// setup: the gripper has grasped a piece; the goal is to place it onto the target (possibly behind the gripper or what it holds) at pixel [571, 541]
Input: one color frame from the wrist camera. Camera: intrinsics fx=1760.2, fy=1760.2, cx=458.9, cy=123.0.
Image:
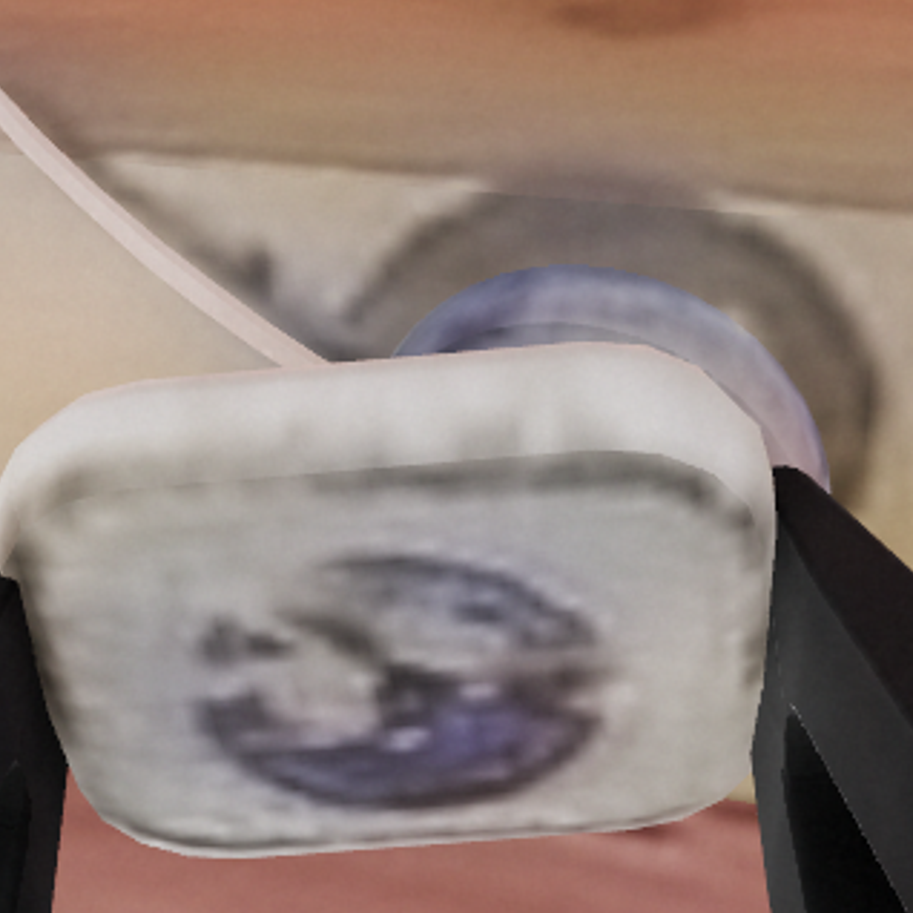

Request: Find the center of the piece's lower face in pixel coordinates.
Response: (401, 547)

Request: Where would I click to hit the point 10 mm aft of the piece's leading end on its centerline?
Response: (399, 679)

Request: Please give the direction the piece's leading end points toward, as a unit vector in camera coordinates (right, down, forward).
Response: [-0.02, -0.60, 0.80]

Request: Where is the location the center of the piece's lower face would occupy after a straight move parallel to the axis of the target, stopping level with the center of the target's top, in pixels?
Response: (448, 436)

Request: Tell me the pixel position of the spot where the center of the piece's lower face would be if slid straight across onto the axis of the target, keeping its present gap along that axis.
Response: (536, 661)

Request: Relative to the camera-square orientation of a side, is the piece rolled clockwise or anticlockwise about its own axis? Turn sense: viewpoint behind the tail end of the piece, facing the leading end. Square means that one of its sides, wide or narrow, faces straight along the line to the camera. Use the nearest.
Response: anticlockwise

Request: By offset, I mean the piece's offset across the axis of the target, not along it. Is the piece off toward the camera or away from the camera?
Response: toward the camera

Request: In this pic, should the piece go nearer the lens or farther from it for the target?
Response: Farther

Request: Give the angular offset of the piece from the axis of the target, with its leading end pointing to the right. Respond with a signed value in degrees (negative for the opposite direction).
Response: -17

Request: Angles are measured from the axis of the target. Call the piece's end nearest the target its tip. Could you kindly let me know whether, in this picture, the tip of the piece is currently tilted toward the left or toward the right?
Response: The tip is tilted toward the left.

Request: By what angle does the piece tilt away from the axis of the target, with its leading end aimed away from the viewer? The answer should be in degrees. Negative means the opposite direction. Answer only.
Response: -9

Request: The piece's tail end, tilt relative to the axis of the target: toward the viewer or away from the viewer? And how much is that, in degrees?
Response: 9° away

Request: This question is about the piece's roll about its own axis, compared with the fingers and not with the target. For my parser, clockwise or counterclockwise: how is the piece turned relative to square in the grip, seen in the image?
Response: counterclockwise

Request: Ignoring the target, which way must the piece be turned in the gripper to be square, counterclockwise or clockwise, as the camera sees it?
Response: It must be turned clockwise in the gripper.

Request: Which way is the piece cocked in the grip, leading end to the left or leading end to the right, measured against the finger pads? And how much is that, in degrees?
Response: 0°
